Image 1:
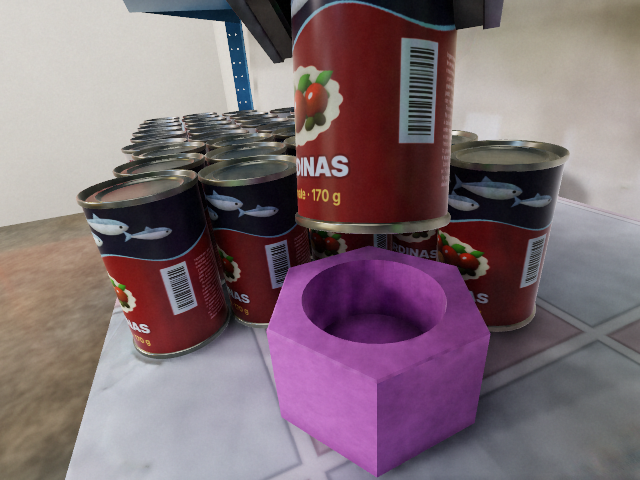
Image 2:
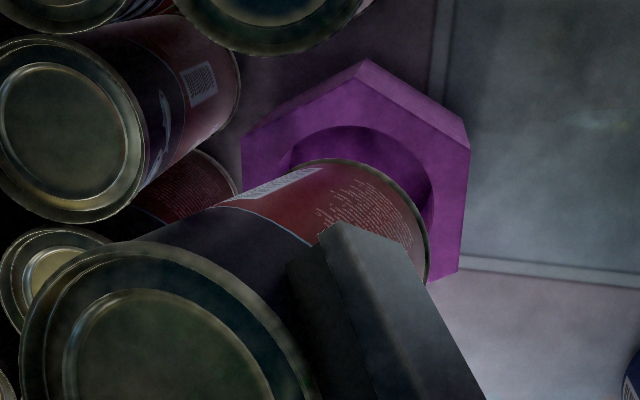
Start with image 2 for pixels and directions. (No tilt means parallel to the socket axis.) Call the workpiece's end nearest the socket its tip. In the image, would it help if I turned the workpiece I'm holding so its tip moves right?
No
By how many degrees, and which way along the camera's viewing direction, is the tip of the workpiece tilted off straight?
5.3° away from the camera
